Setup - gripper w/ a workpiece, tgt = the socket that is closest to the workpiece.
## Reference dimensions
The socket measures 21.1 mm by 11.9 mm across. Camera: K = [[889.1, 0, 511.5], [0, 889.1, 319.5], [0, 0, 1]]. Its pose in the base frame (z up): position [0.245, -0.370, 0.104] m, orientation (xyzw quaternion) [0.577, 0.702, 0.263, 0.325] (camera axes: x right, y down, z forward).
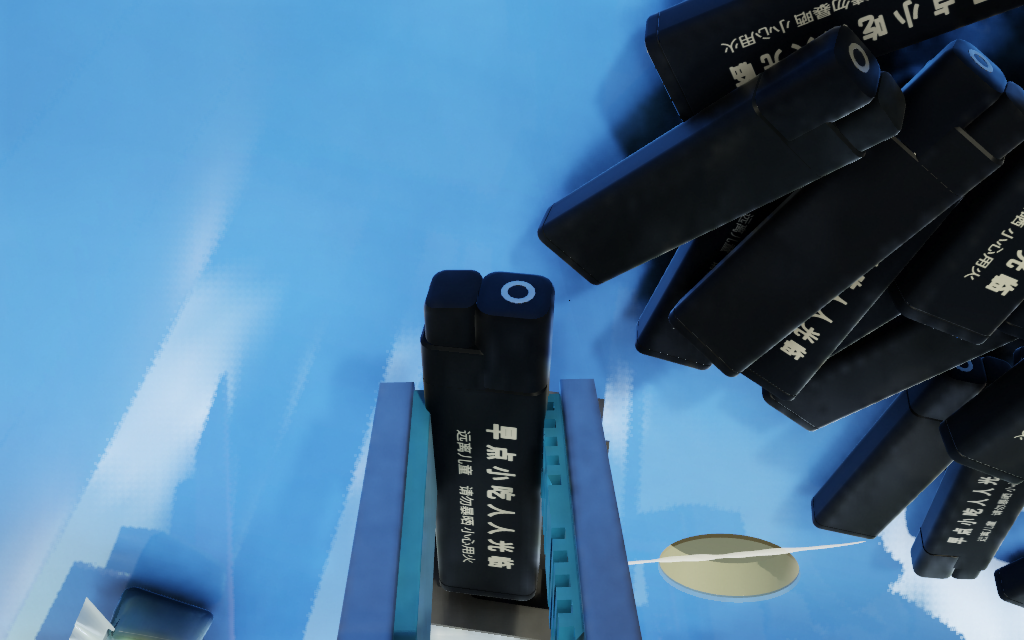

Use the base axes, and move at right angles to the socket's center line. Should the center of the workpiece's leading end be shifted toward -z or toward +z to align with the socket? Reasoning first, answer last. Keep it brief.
Move to the right ≈ 6.1 mm, along [-0.12, 0.98, -0.15]
Move toward the bottom of the picture ≈ -0.5 mm, along [0.20, 0.18, 0.96]
z: 6.1 × -0.15 + -0.5 × 0.96 = -1.4 mm
=> -z
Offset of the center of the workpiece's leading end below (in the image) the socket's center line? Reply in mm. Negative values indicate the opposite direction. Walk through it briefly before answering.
Leading end at (489, 575), socket at (519, 575)
Gap along the axis ≈ 2.8 mm
Pushed straight in, it lands at (490, 578)
Its miss has a component of 2.4 px toward the bottom of the picture
Scale that way ≈ 4.79 px/mm
Offset = 2.4 / 4.79 = 0.5 mm
=> 0.5
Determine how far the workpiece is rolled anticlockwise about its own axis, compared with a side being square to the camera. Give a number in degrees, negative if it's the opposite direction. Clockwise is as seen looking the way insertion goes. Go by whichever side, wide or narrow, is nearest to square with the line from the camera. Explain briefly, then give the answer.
Across its leading end, its midline runs from (442, 569) to (537, 581)
Square to the camera, that would run from (441, 576) to (537, 574)
So it's rolled about 9° clockwise
=> -9
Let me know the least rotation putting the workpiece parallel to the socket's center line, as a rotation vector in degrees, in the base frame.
[-2, 19, -3]
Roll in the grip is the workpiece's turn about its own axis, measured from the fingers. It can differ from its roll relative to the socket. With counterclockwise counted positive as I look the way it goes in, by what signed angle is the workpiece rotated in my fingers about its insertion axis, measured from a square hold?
-9°
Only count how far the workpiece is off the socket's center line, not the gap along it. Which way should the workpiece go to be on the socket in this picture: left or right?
right
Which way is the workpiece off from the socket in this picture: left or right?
left
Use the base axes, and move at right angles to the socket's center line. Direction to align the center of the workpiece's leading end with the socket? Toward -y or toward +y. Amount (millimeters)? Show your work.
Move to the right ≈ 6.1 mm, along [-0.12, 0.98, -0.15]
Move toward the bottom of the picture ≈ -0.5 mm, along [0.20, 0.18, 0.96]
y: 6.1 × 0.98 + -0.5 × 0.18 = 5.9 mm
=> +y, 5.9 mm
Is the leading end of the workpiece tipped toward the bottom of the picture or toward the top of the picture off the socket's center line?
Down
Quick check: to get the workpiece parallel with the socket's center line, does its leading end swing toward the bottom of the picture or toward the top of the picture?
Up
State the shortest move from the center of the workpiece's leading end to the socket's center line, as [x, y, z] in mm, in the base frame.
[-0.8, 5.9, -1.4]
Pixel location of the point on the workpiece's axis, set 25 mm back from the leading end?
(489, 503)
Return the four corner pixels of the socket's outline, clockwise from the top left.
(474, 540), (571, 555), (565, 612), (465, 596)
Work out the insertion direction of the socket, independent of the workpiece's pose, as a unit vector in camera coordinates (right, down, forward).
[-0.01, 0.48, 0.88]
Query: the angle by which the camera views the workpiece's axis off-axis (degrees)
32 degrees
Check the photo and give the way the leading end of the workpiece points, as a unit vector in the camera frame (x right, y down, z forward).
[-0.01, 0.74, 0.67]
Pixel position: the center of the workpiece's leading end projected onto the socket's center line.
(519, 572)
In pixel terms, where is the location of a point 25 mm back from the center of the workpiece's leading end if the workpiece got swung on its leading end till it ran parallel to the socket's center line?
(488, 544)
